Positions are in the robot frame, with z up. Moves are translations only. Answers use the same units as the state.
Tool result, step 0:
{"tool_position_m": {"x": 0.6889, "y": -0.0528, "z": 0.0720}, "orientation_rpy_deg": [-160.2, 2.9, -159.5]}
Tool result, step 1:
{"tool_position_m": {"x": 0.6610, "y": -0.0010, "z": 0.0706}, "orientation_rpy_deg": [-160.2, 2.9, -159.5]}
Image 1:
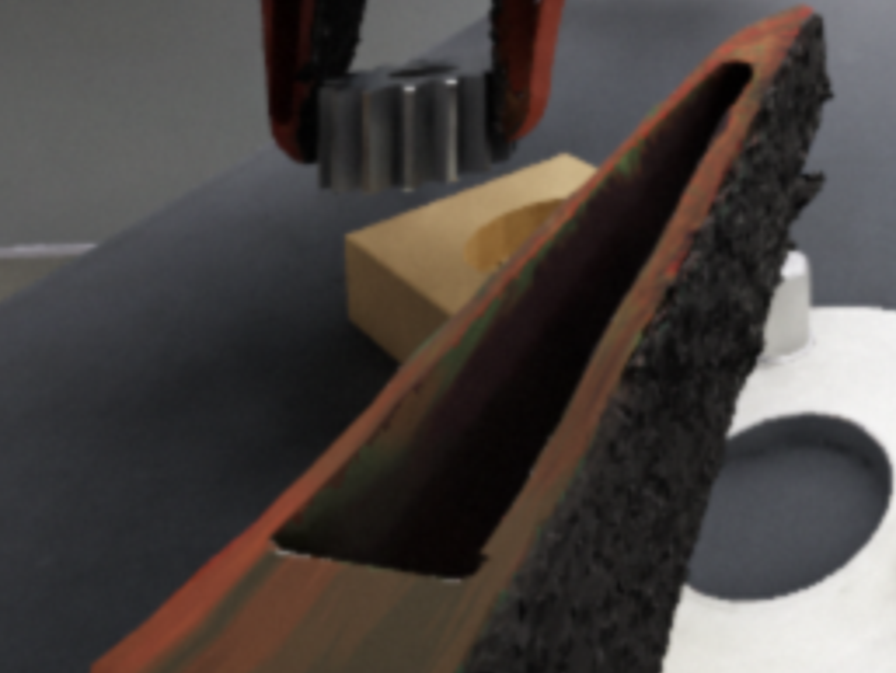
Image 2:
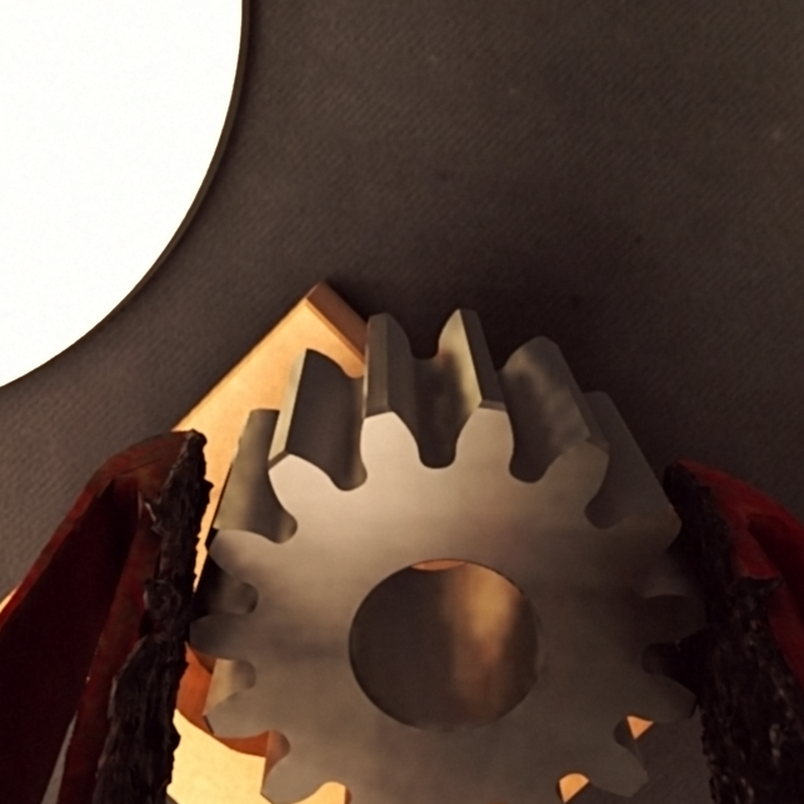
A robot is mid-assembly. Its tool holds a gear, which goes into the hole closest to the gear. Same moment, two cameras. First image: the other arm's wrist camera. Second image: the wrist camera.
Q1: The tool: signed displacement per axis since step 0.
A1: {"x": -0.0279, "y": 0.0518, "z": -0.0014}
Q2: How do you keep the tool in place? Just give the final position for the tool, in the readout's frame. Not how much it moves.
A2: {"x": 0.6610, "y": -0.0010, "z": 0.0706}
